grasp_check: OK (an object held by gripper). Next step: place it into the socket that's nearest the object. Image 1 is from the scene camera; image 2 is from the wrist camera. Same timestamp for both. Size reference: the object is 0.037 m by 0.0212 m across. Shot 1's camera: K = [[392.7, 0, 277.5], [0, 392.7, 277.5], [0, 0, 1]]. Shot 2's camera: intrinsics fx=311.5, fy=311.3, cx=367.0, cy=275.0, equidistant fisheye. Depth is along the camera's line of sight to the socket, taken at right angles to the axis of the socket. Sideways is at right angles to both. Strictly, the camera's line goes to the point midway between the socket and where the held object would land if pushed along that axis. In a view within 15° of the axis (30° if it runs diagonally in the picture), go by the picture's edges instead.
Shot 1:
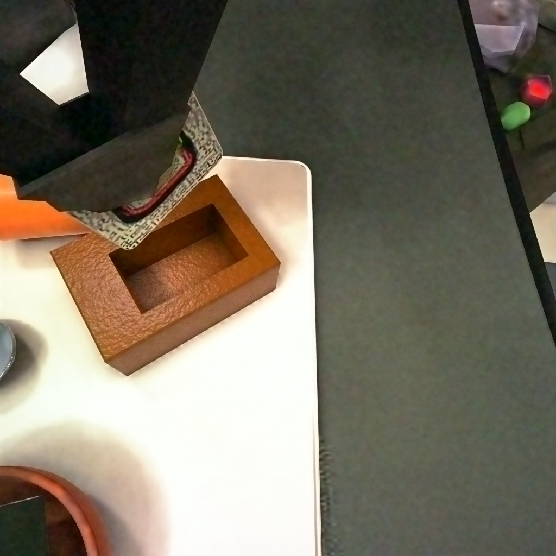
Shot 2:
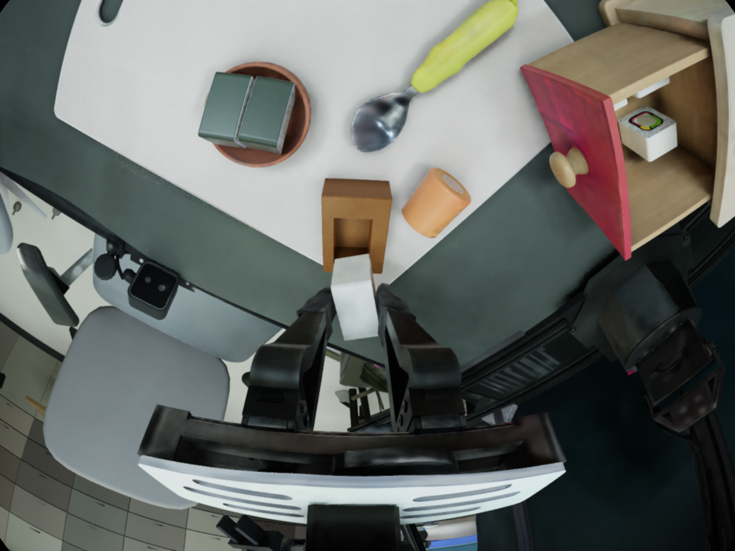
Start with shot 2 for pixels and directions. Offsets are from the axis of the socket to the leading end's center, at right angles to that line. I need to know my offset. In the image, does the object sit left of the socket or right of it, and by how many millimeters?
Right of it, 4 mm
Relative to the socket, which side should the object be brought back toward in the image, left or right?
Left
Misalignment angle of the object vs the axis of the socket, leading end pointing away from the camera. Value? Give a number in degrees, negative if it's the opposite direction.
+16
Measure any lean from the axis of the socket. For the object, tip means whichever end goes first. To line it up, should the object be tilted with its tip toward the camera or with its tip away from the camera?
Tilt it 16° with its tip toward the camera.
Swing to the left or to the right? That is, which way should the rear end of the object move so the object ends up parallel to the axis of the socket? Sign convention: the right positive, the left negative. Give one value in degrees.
0
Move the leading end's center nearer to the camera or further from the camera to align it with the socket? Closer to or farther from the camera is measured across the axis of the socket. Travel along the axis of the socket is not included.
nearer
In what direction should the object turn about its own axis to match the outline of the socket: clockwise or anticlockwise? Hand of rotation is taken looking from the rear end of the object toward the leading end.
clockwise
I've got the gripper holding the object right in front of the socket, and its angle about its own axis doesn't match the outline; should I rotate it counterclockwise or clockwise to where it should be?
Rotate it 13° clockwise.
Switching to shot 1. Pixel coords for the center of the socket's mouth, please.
(179,254)
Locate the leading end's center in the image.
(154,181)
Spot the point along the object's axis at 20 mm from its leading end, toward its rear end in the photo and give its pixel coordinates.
(115,139)
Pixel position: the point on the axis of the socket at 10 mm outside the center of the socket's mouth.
(175,241)
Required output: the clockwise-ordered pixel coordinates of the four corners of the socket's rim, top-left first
(107,253), (212,202), (249,255), (141,314)
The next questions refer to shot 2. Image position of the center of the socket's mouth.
(352,243)
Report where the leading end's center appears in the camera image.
(357,280)
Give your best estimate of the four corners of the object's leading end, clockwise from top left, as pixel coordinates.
(335,257), (368,252), (377,301), (346,306)
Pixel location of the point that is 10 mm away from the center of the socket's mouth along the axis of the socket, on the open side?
(351,251)
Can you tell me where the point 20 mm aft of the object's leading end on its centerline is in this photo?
(357,297)
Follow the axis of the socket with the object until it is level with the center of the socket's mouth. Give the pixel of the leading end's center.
(357,243)
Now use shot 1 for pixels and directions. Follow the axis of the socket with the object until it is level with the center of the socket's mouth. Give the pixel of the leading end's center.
(175,246)
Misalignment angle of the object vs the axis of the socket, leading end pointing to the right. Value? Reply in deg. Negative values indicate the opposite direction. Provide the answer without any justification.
+15
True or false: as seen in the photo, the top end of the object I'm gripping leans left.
True
